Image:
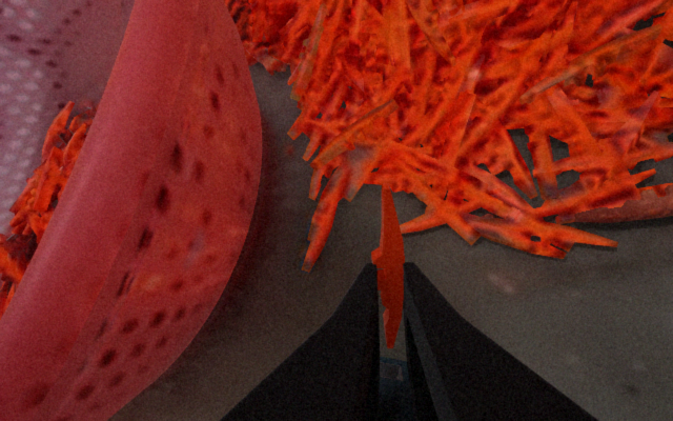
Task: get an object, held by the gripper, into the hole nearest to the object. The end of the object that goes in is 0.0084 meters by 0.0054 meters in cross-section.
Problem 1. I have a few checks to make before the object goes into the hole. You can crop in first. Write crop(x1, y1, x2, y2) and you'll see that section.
crop(260, 201, 480, 421)
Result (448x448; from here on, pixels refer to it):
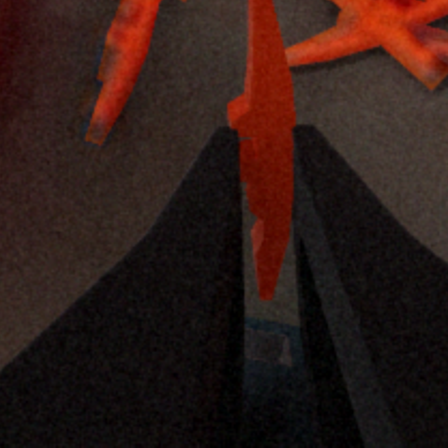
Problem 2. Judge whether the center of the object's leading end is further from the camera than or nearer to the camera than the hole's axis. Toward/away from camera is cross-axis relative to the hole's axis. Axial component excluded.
nearer
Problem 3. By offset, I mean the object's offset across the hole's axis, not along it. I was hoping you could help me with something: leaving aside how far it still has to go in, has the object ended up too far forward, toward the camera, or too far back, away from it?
forward
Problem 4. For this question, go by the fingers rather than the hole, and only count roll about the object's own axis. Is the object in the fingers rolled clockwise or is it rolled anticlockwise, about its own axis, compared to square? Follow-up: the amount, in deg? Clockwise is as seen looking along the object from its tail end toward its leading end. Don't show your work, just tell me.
anticlockwise, 6 degrees
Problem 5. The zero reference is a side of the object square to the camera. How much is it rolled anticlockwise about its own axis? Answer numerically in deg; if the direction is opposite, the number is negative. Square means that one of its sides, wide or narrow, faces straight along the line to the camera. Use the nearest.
8
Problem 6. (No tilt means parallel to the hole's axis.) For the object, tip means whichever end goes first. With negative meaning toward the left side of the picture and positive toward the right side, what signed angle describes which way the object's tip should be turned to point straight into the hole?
-8°
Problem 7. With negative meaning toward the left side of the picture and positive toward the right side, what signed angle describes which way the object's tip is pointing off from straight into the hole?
+8°
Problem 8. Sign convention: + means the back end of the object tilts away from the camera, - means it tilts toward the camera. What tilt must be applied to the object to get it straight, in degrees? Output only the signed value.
+14
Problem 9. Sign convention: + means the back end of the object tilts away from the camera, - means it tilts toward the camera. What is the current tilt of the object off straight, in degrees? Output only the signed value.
-14
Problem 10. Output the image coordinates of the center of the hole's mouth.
(252, 343)
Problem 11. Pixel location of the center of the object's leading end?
(264, 287)
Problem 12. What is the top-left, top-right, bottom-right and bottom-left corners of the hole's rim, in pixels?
(218, 323), (284, 336), (289, 364), (218, 351)
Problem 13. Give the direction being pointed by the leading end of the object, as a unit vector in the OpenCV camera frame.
[0.05, 0.94, 0.33]
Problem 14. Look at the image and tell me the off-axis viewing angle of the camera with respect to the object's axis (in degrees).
51 degrees
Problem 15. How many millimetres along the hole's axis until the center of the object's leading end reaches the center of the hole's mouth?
12.9 mm
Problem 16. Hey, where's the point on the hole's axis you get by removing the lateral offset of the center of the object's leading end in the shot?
(266, 266)
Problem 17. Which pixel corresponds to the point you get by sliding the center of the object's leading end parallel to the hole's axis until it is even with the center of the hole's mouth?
(249, 369)
